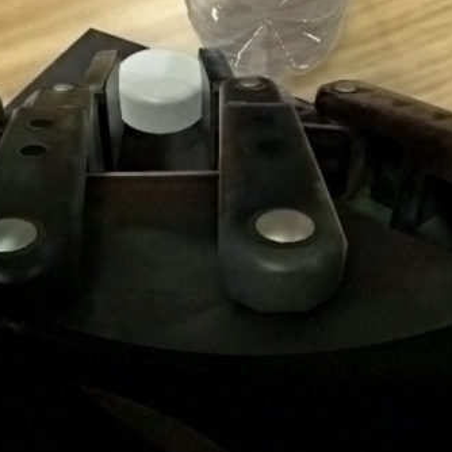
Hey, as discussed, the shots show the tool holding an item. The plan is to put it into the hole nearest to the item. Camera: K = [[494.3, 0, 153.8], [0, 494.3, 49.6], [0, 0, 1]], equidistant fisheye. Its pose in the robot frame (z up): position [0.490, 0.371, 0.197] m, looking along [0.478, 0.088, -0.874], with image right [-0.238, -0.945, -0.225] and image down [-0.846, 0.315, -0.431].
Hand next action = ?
Tilt the item's tail end 10 deg to the right, pivoting on its leading end. Shift the item 0.0022 m to the right and 0.0083 m away from the viewer. Then guide it straight in.
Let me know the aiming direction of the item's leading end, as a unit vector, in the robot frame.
[-0.45, 0.27, -0.85]
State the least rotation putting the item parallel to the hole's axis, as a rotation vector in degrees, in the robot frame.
[8, -1, -5]
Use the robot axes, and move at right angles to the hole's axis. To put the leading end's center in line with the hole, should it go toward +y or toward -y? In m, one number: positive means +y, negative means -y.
-0.0037
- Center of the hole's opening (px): [165, 122]
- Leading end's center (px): [161, 103]
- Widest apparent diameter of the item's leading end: 89 px
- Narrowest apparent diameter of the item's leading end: 57 px
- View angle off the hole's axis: 48 deg
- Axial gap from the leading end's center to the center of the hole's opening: 0.0145 m
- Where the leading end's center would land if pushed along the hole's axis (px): [155, 139]
